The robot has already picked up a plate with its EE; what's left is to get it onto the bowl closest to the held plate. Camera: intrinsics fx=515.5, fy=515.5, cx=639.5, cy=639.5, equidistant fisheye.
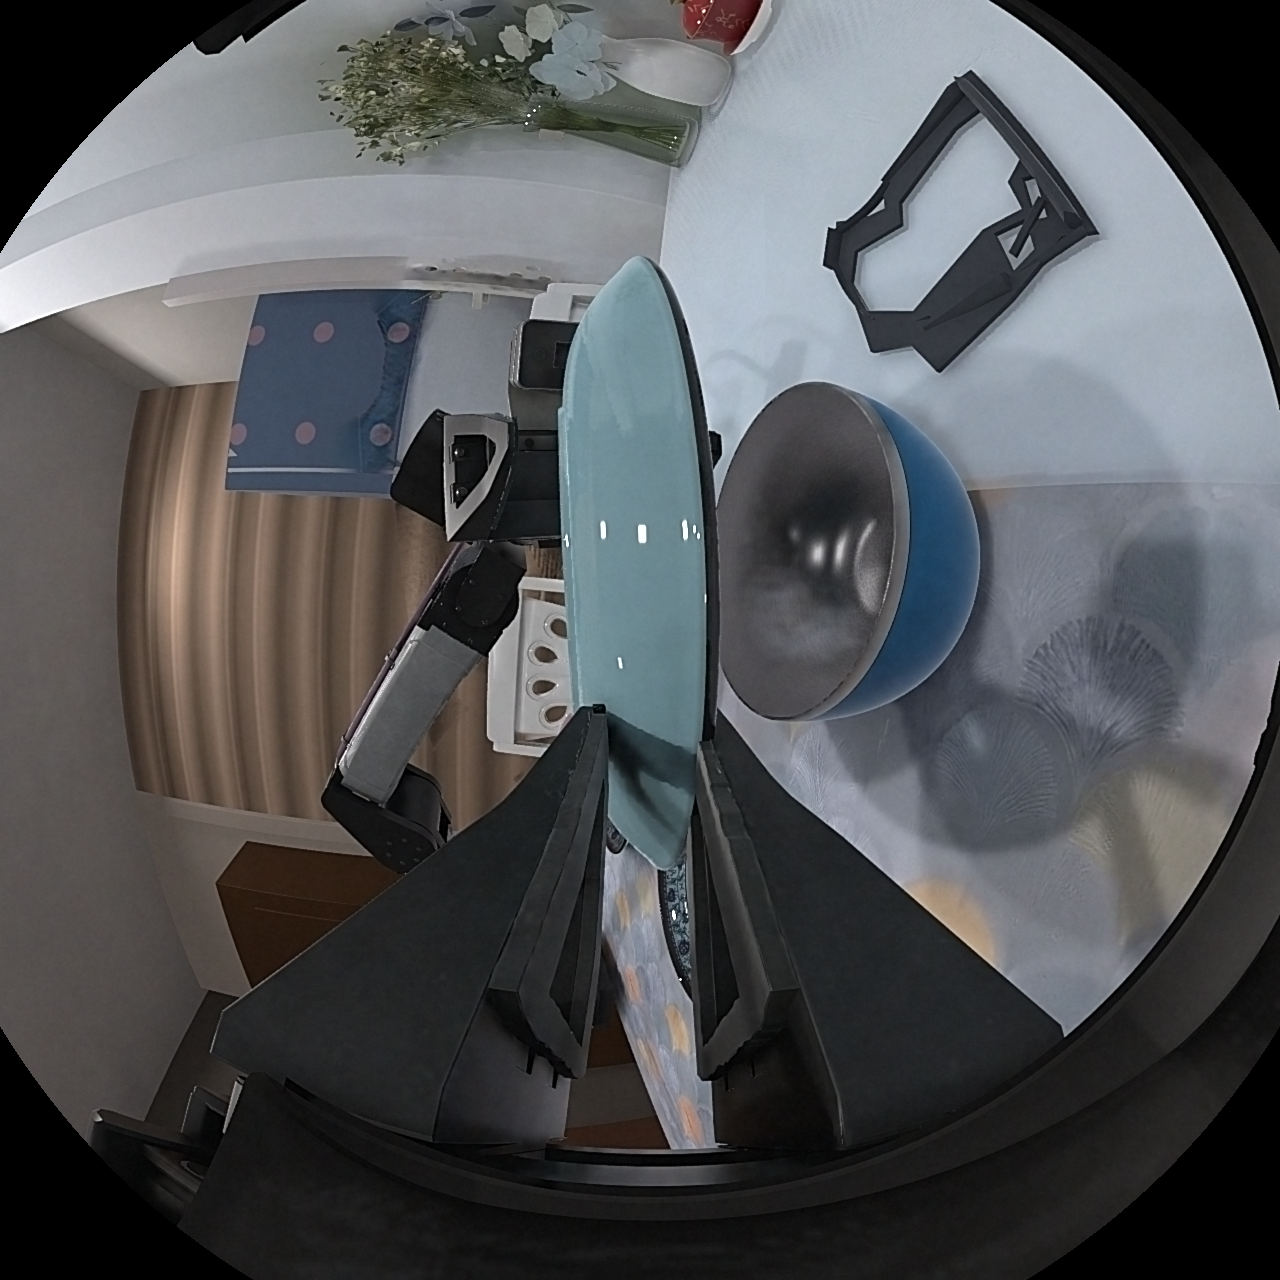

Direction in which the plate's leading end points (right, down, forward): [0.99, -0.07, 0.15]
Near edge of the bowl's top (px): [894, 560]
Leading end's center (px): [632, 564]

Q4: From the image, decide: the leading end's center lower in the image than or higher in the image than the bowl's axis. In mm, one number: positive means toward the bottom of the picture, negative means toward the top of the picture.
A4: 11.8

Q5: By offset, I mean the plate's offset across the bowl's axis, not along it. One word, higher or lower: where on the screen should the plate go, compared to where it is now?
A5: higher
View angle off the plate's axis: 82 degrees
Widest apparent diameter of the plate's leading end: 612 px
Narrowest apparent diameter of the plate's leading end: 116 px

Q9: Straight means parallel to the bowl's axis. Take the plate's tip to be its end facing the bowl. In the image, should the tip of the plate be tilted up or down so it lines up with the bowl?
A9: down

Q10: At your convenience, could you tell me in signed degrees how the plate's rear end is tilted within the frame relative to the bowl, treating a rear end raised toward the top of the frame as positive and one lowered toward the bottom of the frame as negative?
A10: -9°
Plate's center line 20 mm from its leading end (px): [567, 567]

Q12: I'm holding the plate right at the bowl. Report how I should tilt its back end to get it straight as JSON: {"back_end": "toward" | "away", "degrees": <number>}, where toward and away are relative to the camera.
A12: {"back_end": "toward", "degrees": 6}

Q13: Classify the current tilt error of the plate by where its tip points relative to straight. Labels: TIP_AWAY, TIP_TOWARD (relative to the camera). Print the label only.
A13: TIP_TOWARD
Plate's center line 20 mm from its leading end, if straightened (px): [568, 557]
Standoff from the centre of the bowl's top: 53.3 mm
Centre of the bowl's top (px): [776, 547]
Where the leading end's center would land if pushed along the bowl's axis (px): [780, 581]

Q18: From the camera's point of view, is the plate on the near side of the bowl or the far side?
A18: The near side.

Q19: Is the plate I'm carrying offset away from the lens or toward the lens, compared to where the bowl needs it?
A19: It's offset toward the lens.
